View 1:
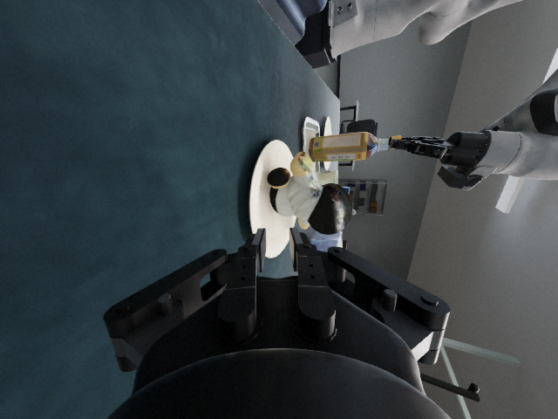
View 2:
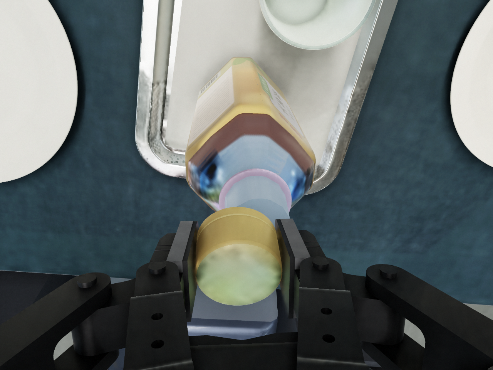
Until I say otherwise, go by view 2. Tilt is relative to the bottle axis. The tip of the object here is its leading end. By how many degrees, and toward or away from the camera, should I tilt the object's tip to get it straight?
5 degrees, away from the camera.
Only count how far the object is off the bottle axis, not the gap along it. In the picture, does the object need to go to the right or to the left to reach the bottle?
It needs to go to the right.
